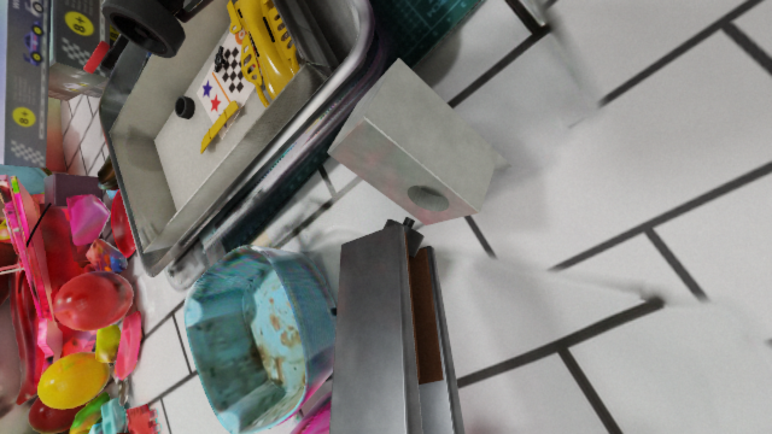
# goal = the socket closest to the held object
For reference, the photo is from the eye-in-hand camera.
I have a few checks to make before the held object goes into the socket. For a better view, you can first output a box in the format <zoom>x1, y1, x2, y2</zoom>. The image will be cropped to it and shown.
<zoom>340, 170, 470, 300</zoom>
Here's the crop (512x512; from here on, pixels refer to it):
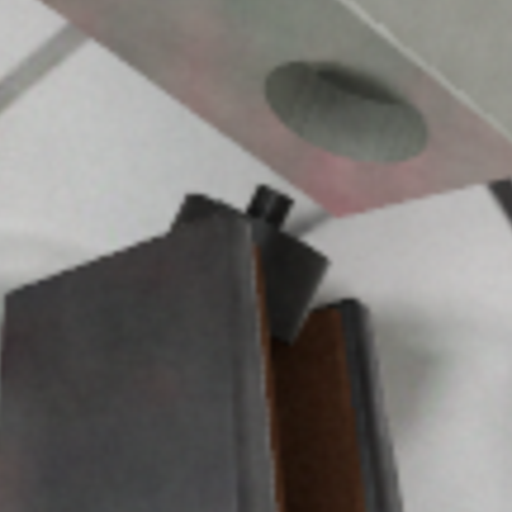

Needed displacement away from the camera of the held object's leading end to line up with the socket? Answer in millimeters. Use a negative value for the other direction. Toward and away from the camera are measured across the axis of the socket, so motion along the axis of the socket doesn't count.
-2.2

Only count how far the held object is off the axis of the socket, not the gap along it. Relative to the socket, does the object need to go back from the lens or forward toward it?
Forward toward the lens, 2.2 mm.

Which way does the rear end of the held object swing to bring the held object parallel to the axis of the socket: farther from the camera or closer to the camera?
Closer

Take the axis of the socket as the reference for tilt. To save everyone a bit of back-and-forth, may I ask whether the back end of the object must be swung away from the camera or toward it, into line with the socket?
Toward

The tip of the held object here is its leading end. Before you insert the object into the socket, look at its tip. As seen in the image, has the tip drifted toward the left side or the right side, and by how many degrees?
The right side, 3 degrees

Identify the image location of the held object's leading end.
(276, 193)

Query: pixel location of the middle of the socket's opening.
(345, 114)

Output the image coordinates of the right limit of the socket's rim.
(426, 147)

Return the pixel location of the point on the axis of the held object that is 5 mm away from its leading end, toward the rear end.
(254, 237)

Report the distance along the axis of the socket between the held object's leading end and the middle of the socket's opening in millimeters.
10.1 mm

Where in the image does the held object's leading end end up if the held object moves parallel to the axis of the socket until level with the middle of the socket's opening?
(310, 112)
